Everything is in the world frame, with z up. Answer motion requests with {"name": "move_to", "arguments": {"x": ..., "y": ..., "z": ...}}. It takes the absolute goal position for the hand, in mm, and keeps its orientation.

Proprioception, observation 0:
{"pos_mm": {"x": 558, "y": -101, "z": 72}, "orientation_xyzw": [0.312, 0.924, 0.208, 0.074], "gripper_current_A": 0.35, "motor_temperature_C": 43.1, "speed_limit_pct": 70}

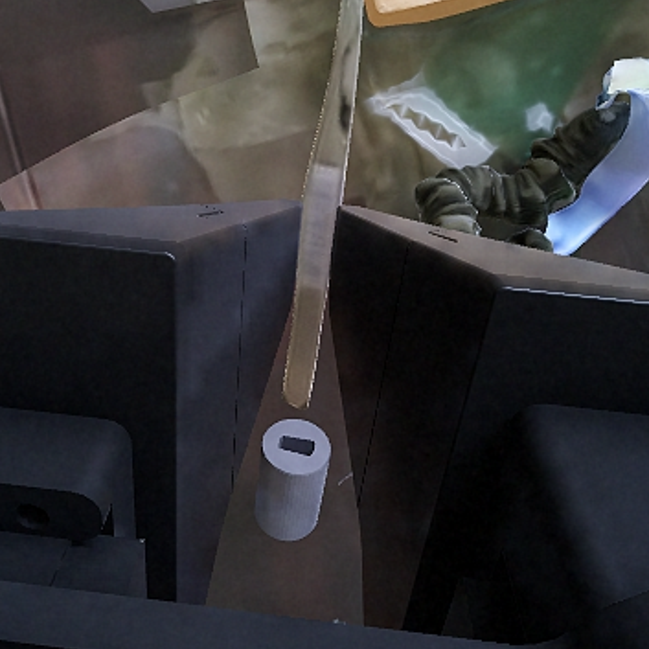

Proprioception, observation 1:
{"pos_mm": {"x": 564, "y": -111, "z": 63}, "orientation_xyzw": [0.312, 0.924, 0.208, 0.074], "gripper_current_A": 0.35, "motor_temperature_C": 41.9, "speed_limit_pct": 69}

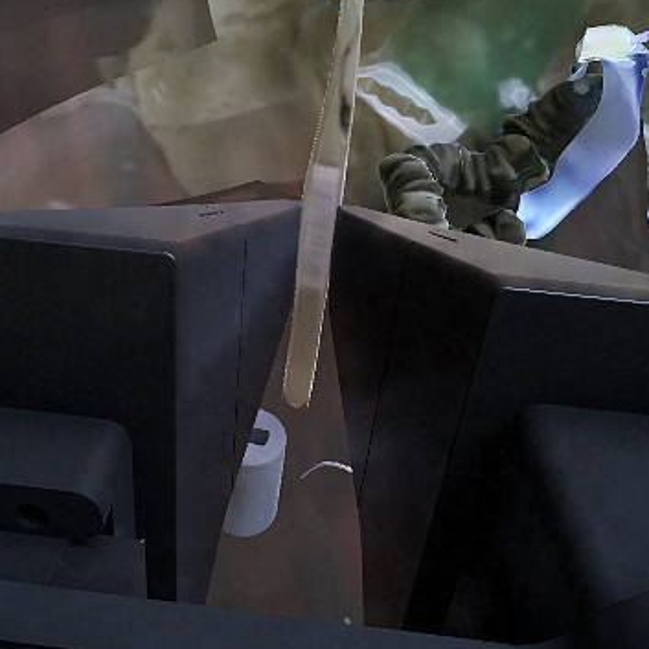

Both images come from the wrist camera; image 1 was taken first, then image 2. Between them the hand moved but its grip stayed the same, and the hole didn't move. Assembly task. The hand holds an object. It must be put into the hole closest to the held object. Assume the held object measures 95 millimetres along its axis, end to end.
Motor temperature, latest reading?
41.9 C
